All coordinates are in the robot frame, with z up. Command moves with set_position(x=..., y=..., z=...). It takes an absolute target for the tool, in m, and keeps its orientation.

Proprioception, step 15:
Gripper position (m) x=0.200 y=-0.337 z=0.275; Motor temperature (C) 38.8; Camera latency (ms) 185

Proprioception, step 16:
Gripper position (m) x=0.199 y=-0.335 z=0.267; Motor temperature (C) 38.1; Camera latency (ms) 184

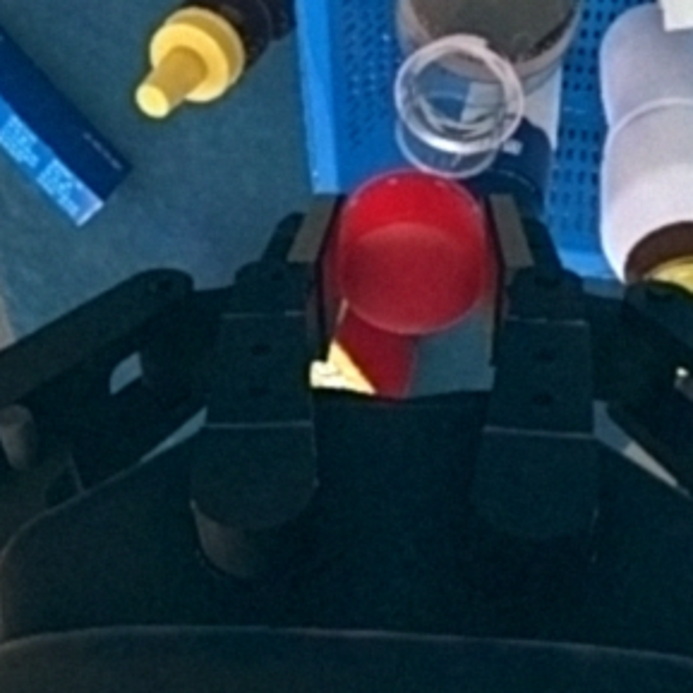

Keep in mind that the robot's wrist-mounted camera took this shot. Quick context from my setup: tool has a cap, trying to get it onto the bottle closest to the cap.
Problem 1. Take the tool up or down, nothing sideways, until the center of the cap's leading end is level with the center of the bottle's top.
set_position(x=0.199, y=-0.335, z=0.241)
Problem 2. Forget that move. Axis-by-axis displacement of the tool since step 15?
x=-0.001 y=0.002 z=-0.008
